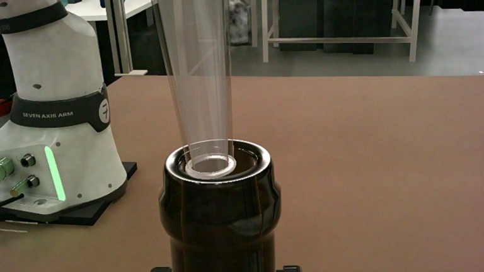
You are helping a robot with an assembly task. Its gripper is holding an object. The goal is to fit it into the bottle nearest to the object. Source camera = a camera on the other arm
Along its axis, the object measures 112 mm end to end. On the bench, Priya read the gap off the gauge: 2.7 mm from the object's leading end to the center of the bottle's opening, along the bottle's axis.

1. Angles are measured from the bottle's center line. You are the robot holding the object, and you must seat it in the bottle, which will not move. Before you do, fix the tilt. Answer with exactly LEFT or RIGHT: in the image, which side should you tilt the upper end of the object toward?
RIGHT
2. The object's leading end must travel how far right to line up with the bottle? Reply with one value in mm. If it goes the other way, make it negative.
+1.9
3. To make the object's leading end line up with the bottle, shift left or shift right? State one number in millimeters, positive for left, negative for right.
-1.9
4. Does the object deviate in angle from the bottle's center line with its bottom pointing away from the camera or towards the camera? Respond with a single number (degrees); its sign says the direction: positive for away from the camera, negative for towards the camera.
+1
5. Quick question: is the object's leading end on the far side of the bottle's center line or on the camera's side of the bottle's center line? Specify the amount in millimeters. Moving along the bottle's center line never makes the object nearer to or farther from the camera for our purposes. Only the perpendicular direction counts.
11.0 mm to the camera's side
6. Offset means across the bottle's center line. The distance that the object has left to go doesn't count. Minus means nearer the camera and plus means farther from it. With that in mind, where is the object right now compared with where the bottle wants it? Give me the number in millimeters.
-11.0 mm
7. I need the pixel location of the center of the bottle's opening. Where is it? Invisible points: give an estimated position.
(218, 159)
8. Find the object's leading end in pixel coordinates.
(211, 168)
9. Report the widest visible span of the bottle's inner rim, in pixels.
77
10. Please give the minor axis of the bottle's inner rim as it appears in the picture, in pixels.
32
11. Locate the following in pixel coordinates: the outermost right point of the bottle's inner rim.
(256, 156)
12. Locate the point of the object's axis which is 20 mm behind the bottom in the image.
(201, 89)
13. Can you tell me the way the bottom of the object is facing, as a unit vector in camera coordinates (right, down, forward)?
[0.09, 0.92, 0.39]
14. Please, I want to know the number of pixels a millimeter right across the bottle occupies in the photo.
3.8
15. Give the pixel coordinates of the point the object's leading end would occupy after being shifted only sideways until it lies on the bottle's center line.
(217, 150)
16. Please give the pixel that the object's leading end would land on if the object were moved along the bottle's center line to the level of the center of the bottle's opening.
(211, 178)
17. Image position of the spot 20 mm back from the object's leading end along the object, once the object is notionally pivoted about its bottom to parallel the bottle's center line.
(205, 88)
